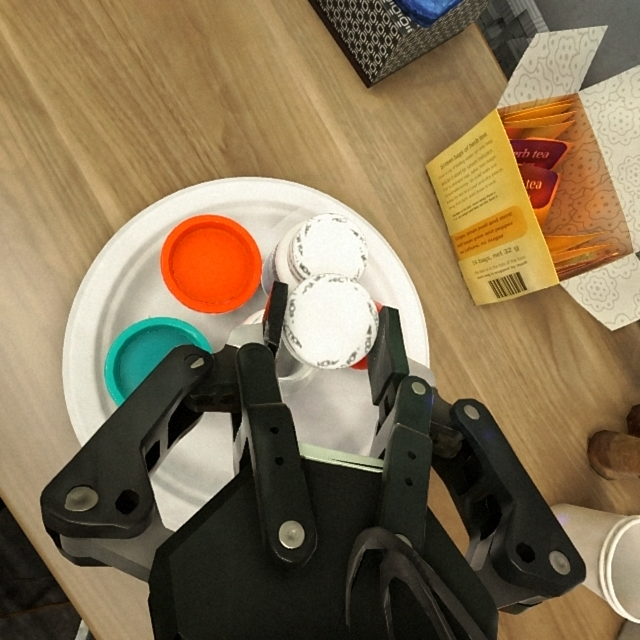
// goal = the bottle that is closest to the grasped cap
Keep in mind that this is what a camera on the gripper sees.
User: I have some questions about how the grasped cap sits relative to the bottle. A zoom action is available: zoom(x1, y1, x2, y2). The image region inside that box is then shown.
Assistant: zoom(230, 240, 420, 430)
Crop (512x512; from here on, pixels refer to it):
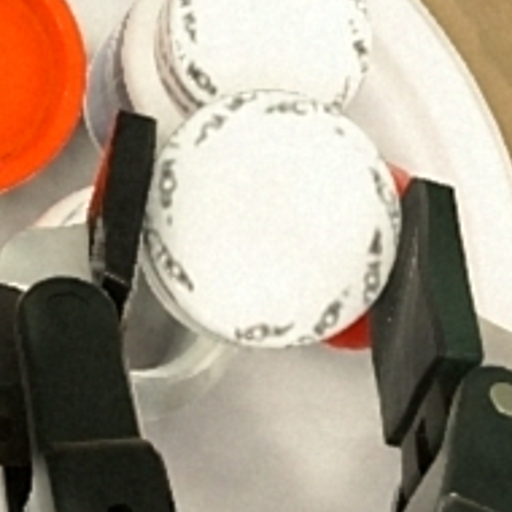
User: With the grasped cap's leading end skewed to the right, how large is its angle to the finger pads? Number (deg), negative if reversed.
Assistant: 0
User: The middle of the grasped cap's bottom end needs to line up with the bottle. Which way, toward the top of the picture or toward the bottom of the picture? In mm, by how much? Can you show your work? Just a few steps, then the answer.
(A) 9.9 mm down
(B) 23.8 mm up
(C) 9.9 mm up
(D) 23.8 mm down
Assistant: Leading end at [252, 231], bottle at [156, 296]
Gap along the axis ≈ 19.1 mm
Pushed straight on, it lands at [220, 240]
Its miss has a component of 56.4 px toward the top of the picture
Scale that way ≈ 5.71 px/mm
Offset = 56.4 / 5.71 = 9.9 mm
Final answer: A
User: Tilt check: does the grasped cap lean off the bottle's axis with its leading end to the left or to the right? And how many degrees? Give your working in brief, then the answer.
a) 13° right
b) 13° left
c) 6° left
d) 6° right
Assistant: Leading end at [252, 231]
10 mm back along its center line: [265, 223]
If it were straight, that would be at [272, 225]
The difference has a component of 6.6 px to the left
At about 6.19 px/mm, that's 6.6 / 6.19 = 1.1 mm
Its back end leans asin(1.1 / 10) = 6° that way, so its leading end points to the right
Final answer: d
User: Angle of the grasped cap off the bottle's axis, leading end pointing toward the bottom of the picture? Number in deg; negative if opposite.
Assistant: +2
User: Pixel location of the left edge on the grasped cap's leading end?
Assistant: [135, 229]
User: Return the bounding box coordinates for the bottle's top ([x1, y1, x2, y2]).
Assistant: [67, 208, 241, 385]
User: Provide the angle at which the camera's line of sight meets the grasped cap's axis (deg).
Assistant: 13°
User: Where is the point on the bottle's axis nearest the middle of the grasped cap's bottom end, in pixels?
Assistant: [184, 291]
